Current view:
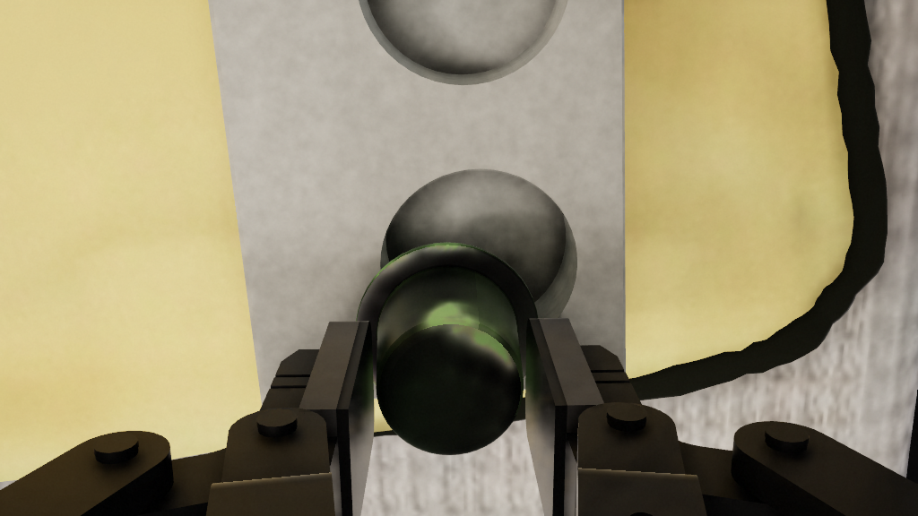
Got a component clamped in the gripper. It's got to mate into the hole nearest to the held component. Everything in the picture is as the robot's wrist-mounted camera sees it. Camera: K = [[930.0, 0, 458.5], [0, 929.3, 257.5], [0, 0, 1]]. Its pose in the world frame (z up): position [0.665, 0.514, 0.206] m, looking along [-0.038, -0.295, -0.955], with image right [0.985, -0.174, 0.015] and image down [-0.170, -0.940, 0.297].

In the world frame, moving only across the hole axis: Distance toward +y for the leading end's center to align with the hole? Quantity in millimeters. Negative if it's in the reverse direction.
+11.0
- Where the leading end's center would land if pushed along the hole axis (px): (447, 327)
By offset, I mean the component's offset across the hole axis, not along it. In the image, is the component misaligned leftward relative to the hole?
Yes
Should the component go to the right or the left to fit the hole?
It should go to the right.
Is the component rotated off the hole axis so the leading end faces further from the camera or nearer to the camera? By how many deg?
1° further
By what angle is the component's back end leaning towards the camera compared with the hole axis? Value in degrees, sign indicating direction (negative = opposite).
+1
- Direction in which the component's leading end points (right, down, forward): [-0.03, -0.27, 0.96]
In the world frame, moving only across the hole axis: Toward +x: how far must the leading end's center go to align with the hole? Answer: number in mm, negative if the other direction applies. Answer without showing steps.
+8.0
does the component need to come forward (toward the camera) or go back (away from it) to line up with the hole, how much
forward, 11.9 mm
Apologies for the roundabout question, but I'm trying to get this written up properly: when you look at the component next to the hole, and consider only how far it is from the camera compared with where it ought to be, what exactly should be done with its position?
Move it closer to the camera
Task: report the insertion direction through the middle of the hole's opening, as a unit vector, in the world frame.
[0.00, 0.00, -1.00]
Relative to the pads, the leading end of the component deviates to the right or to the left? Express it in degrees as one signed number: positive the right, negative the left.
0
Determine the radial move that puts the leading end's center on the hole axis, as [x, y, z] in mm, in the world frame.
[8.0, 11.0, 0.0]
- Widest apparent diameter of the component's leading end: 182 px
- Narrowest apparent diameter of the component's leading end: 170 px
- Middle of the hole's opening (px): (479, 265)
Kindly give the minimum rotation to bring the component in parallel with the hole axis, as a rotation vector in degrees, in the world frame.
[1, -1, 0]
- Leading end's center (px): (447, 329)
